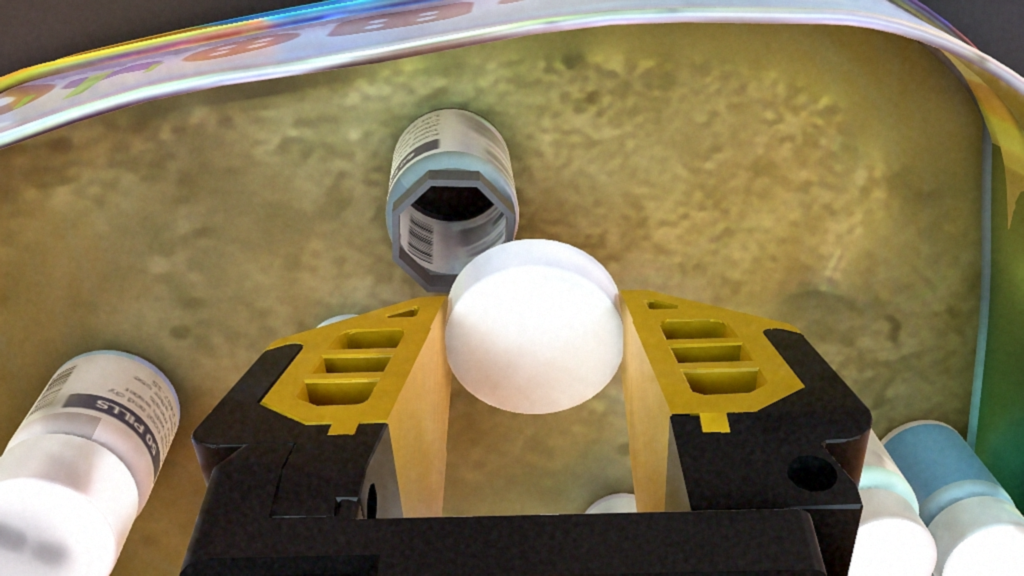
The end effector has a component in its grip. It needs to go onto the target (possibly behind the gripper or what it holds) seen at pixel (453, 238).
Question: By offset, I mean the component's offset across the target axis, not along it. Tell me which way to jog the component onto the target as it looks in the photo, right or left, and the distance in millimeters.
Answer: Left, 14.6 millimeters

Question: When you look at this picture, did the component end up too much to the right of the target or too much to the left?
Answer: right

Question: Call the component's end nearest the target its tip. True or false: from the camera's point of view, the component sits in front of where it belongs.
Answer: False

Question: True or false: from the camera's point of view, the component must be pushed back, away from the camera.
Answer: False

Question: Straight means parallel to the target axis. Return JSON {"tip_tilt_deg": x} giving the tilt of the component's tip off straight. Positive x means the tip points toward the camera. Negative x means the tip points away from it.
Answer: {"tip_tilt_deg": 8}

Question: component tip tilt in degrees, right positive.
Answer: 5
